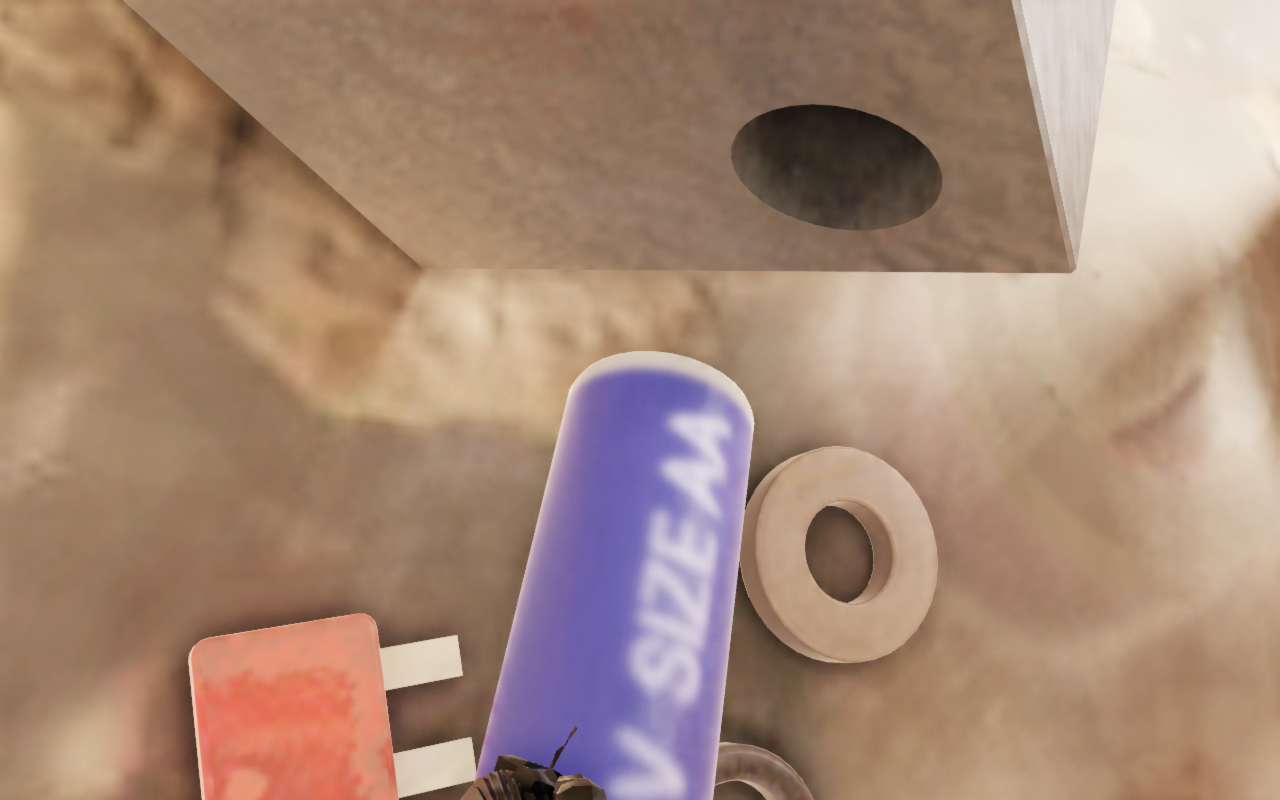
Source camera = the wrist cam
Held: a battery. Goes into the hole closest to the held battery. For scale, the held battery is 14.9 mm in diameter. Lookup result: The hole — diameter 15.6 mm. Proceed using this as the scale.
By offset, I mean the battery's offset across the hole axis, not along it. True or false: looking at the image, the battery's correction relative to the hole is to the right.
True
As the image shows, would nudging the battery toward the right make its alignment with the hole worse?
No
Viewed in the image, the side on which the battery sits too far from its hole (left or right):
Left
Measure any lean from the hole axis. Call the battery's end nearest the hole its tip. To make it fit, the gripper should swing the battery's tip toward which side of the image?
Right
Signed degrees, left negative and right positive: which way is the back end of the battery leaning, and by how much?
+5°
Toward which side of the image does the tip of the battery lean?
Left
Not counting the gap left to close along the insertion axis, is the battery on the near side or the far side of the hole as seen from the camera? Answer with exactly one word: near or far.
far
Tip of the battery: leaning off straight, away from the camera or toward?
Away
